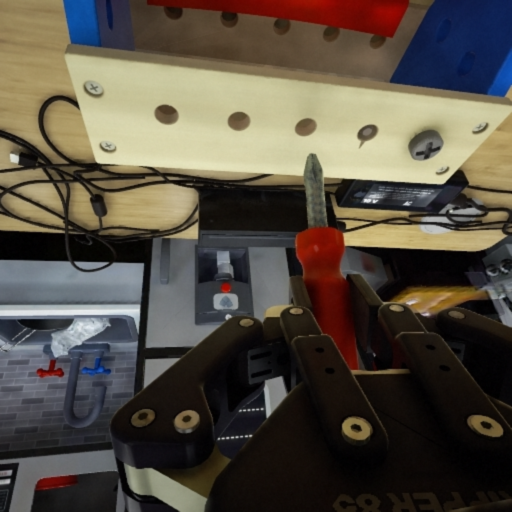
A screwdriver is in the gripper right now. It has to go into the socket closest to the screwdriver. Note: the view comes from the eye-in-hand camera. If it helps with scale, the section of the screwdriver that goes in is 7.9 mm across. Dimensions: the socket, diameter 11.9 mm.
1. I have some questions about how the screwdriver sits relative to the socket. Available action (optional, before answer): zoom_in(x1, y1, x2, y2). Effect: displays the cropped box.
zoom_in(260, 100, 370, 210)
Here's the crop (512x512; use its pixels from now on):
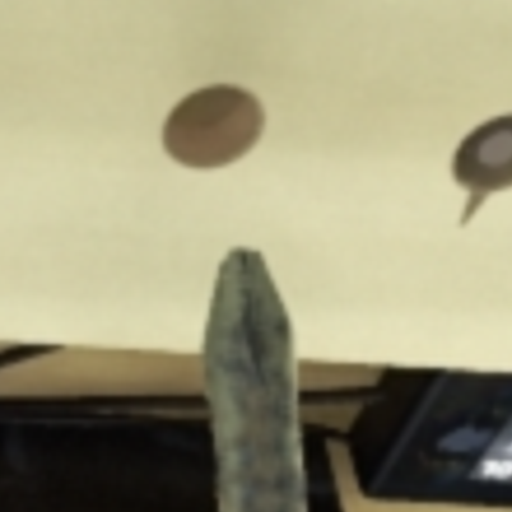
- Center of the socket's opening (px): (213, 128)
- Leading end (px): (240, 256)
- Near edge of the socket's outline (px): (204, 91)
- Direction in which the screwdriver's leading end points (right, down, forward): [-0.01, -0.93, 0.37]
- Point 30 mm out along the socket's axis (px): (254, 300)
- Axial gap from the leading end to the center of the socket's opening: 19.1 mm
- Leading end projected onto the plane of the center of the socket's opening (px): (216, 150)
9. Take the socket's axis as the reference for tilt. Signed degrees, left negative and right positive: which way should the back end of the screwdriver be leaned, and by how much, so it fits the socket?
+7°
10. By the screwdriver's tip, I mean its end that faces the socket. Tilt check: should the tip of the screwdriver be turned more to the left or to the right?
left
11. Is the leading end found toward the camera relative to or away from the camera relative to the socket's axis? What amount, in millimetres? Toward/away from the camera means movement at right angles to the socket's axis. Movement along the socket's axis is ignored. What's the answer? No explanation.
Away, 3.6 mm
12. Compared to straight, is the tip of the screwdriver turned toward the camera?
Yes
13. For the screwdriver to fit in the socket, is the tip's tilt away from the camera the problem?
No
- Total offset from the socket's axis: 3.7 mm
